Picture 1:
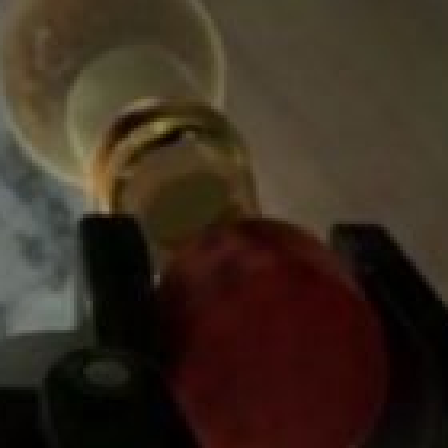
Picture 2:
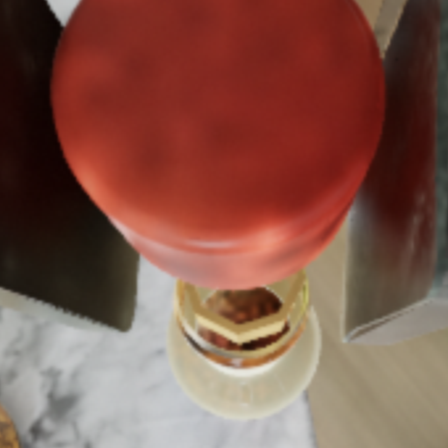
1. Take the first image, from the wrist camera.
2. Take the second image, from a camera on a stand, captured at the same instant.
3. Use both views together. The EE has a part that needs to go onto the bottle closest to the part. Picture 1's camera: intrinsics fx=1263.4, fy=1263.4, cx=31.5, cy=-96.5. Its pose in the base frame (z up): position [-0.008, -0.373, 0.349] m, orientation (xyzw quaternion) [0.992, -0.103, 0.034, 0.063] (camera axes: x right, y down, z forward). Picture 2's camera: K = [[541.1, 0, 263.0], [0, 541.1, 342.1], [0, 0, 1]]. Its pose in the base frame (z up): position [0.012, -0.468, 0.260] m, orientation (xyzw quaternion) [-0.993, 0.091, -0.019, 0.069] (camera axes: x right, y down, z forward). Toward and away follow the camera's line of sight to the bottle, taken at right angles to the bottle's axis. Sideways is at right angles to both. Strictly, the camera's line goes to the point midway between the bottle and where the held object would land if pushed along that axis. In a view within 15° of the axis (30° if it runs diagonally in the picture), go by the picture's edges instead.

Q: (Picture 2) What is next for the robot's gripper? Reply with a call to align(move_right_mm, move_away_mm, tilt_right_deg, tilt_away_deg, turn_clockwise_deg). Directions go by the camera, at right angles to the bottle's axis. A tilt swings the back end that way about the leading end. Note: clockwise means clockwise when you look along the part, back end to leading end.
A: align(0.8, -1.6, 1, 1, 0)
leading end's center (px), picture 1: (251, 317)
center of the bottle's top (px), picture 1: (199, 225)
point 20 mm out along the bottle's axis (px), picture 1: (232, 283)
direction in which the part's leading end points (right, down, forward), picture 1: [-0.07, -0.14, 0.99]
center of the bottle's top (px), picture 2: (243, 272)
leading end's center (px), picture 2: (230, 163)
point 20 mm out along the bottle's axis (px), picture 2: (241, 226)
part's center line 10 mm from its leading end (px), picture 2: (224, 106)
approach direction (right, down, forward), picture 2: [-0.03, 0.14, 0.99]
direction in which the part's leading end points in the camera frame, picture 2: [-0.02, 0.12, 0.99]
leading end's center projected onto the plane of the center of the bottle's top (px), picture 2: (237, 262)
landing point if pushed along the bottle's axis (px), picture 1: (193, 215)
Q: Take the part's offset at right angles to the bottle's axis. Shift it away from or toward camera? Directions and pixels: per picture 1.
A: Away
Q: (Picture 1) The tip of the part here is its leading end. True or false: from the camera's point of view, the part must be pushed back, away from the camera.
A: True
